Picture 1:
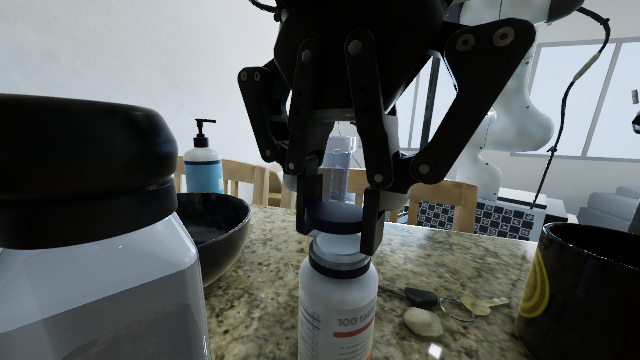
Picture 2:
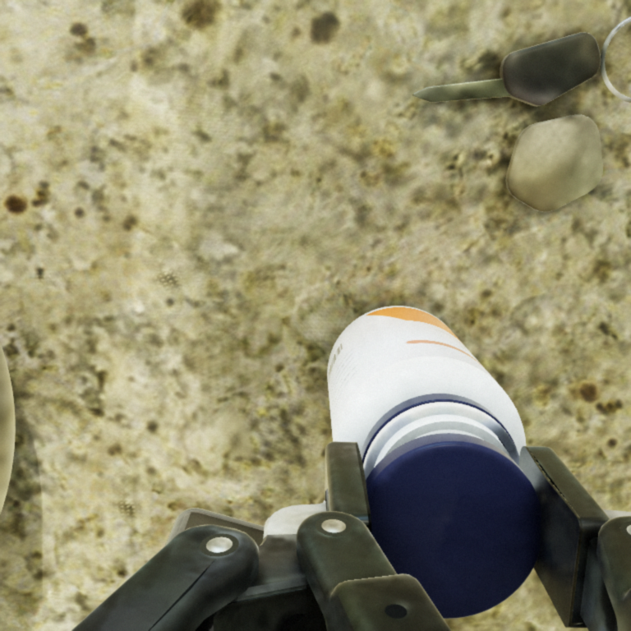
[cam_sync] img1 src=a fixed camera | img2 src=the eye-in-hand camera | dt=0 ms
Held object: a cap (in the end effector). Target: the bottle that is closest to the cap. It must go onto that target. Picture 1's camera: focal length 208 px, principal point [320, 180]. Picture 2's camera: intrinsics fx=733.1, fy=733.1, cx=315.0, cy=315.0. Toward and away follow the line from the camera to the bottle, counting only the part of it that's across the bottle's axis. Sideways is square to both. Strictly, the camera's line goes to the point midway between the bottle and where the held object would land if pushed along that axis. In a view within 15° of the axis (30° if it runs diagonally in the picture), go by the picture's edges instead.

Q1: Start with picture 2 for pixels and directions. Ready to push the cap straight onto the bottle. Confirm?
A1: Not yet. Swing the cap's tail end 2° further from the camera, pivoting on its leading end. Shift the cap 2.8 mm to the right. Then slide it straight on.
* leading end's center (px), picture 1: [336, 220]
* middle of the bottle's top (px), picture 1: [340, 240]
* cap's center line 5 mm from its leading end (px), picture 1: [337, 212]
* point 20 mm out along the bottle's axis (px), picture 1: [342, 210]
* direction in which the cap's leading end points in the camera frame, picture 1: [-0.06, 0.98, 0.19]
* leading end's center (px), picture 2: [444, 519]
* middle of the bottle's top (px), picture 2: [446, 489]
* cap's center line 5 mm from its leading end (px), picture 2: [449, 530]
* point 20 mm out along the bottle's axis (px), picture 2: [464, 531]
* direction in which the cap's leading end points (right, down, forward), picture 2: [-0.01, -0.15, 0.99]
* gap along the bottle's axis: 13.0 mm
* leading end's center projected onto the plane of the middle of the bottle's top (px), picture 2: [434, 493]
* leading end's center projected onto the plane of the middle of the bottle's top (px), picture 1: [335, 240]
